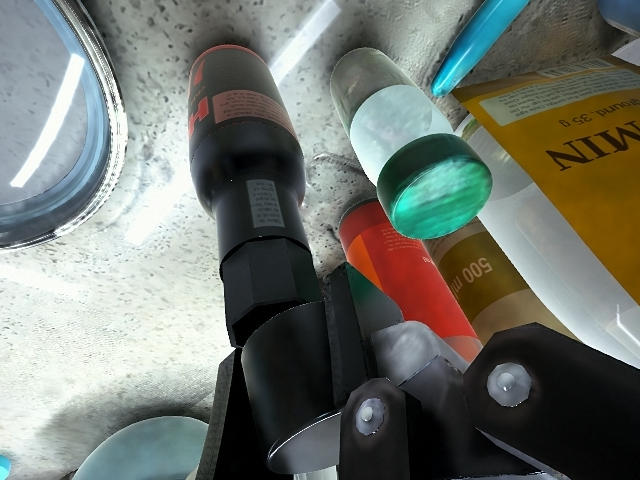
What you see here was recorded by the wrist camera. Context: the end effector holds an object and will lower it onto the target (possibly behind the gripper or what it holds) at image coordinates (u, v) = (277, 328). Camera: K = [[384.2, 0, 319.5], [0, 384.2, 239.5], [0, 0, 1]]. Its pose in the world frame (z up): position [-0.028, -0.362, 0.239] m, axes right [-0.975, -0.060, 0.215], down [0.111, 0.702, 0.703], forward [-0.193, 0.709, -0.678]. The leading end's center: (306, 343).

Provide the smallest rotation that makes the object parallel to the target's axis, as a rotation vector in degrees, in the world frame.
[-2, 5, 0]
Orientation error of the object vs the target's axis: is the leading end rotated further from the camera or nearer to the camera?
further
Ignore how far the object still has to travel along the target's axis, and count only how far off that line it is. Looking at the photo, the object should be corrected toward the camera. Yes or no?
No
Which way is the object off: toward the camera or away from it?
Toward the camera, 4.1 mm.
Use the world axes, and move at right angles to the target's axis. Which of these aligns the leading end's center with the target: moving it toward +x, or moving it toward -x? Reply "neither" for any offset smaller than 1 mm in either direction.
+x
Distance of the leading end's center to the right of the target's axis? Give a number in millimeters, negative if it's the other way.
6.8
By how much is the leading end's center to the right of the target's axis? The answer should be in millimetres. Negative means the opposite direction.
6.8
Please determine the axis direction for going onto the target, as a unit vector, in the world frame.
[0.00, 0.00, -1.00]
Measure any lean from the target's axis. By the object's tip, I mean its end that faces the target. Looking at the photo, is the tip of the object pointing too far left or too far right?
It's pointing too far left.
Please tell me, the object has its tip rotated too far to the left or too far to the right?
Too far to the left.
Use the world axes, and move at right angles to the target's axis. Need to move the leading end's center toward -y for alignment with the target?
no
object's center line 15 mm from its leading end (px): (323, 397)
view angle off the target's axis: 58°
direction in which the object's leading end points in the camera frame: [-0.30, -0.66, 0.69]
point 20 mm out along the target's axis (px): (288, 398)
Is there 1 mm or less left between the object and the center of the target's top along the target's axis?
no
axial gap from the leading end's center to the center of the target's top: 8.7 mm
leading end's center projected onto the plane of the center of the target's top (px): (300, 315)
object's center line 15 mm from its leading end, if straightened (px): (318, 400)
